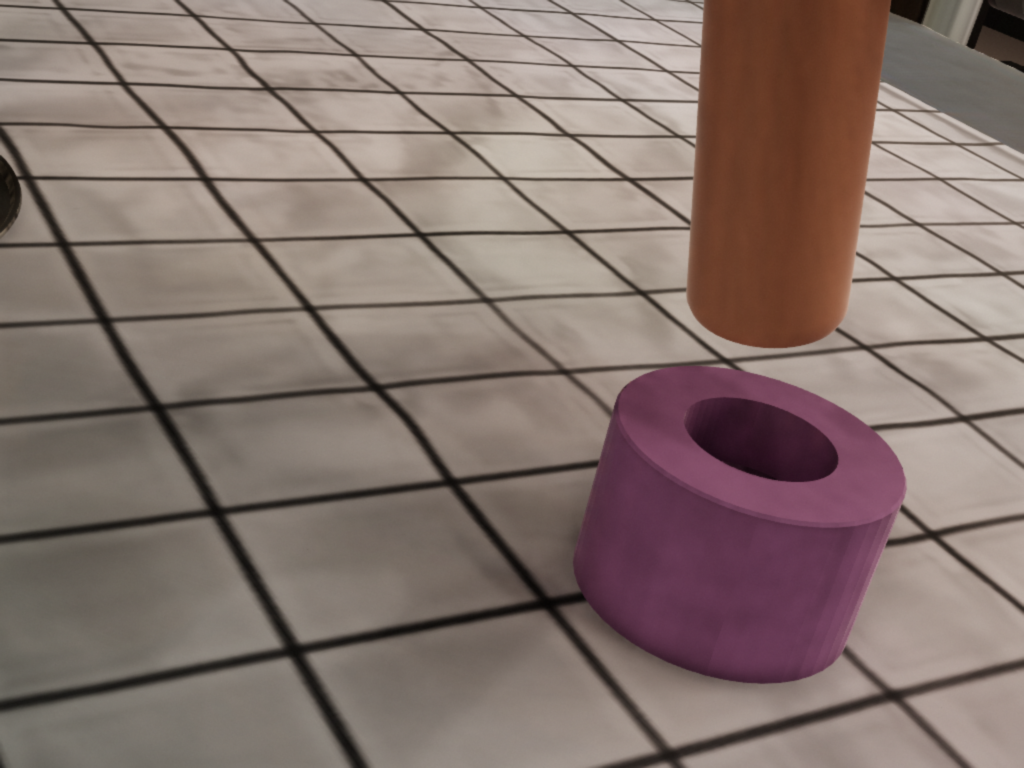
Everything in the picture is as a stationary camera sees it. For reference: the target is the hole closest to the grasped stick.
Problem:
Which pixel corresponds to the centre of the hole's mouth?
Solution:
(760, 437)

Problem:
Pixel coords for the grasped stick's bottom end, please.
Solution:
(765, 308)

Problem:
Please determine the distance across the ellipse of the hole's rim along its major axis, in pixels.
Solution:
161 px

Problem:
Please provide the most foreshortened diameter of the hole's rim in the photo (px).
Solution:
72 px

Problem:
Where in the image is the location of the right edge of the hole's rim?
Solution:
(838, 463)

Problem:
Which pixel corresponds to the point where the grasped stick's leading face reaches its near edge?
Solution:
(753, 351)

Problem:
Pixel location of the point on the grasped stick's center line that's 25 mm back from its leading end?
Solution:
(780, 170)

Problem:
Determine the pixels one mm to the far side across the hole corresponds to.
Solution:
2.6

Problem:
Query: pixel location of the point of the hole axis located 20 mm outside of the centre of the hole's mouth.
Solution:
(794, 336)

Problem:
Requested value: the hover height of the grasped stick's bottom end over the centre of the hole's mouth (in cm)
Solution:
2.59 cm

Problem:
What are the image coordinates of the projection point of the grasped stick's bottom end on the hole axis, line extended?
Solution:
(805, 305)

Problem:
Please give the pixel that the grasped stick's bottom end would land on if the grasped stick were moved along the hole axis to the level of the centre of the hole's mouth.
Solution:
(722, 442)

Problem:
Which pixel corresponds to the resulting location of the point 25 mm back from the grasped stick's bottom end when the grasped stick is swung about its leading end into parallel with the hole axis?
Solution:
(811, 164)

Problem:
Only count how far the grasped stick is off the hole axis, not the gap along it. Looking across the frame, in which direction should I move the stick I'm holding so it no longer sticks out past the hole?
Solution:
To the right.

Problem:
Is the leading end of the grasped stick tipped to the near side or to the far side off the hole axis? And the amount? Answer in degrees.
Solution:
far side, 11.6°

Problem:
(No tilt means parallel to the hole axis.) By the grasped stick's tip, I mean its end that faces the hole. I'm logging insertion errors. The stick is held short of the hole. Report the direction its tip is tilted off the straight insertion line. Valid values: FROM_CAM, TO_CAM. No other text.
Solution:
FROM_CAM

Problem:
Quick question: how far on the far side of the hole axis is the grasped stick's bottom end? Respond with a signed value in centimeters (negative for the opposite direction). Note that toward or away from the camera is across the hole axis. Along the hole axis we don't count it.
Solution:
-0.62

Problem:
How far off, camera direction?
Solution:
6.2 mm too close to the camera.
